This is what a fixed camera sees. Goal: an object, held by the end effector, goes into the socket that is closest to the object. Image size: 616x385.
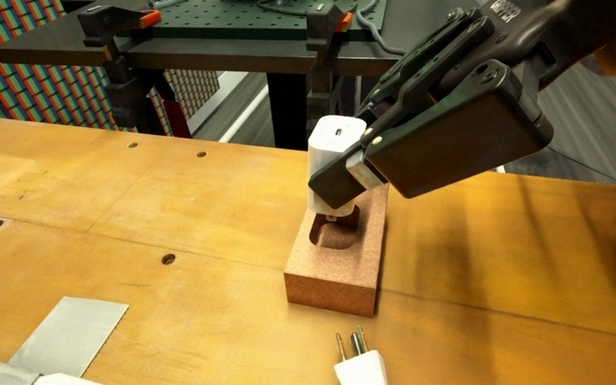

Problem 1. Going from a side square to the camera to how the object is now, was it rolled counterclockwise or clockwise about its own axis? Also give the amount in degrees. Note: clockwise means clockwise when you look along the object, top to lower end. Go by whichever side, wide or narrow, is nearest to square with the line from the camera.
9° clockwise
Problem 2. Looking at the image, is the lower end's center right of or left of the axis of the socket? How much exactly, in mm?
1.5 mm left
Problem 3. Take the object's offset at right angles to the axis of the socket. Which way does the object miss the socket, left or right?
left
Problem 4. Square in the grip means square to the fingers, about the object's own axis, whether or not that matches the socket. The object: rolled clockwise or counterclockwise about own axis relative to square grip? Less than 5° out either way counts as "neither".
neither
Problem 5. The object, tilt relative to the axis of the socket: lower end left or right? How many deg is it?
3° left
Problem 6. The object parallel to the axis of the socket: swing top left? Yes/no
yes
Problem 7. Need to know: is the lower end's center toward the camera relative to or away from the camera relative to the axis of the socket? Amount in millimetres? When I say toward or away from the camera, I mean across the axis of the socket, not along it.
0.2 mm toward
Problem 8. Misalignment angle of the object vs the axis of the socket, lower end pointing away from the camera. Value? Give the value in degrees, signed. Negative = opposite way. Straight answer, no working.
-5
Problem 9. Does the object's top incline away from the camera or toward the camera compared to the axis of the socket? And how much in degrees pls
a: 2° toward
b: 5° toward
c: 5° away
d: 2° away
c
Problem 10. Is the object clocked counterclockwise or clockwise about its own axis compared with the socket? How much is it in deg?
0°
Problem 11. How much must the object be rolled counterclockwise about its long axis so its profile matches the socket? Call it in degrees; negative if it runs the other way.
0
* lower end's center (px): [333, 214]
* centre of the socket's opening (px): [335, 223]
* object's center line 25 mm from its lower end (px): [335, 181]
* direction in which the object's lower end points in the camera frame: [-0.01, 0.81, 0.58]
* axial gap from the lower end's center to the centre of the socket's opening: 7.9 mm
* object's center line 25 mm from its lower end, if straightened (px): [332, 183]
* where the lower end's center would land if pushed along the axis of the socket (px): [333, 223]
